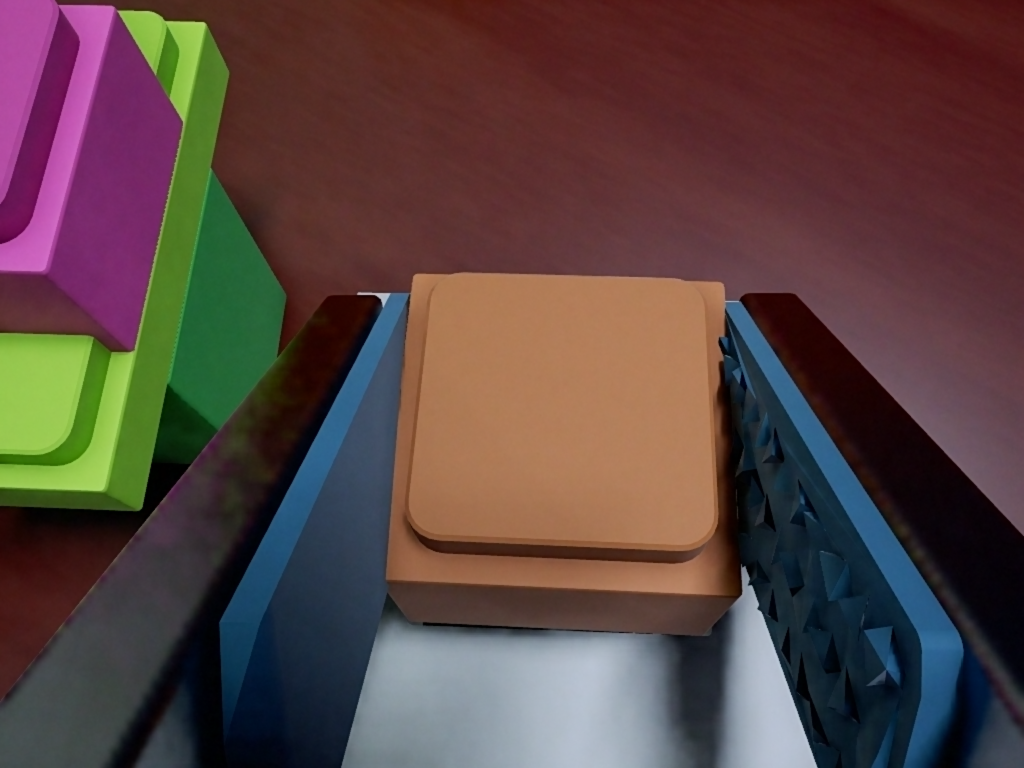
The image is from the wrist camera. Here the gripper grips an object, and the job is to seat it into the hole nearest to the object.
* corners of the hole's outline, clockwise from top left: [428, 347], [700, 353], [712, 636], [406, 624]

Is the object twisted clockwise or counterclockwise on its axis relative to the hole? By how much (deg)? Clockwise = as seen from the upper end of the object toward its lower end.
clockwise, 1°

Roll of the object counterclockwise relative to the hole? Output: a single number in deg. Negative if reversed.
-1
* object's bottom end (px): [559, 486]

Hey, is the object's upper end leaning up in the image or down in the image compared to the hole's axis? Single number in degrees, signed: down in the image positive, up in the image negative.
-4

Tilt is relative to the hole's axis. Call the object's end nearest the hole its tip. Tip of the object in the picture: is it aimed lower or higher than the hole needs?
lower
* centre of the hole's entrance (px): [561, 482]
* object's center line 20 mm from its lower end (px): [562, 415]

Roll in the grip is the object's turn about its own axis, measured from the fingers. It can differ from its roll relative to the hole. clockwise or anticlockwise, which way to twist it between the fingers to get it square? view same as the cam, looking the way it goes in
anticlockwise

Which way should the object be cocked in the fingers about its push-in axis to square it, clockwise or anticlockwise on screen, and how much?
anticlockwise, 2°

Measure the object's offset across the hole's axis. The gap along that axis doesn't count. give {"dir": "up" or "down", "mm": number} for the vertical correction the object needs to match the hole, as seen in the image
{"dir": "up", "mm": 2.2}

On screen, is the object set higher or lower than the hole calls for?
lower
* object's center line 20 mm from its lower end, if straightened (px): [564, 431]
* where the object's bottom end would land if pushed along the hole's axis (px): [558, 500]
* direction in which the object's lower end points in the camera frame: [0.03, 0.43, 0.90]
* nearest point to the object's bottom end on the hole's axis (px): [562, 467]

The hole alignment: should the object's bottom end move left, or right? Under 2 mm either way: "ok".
ok
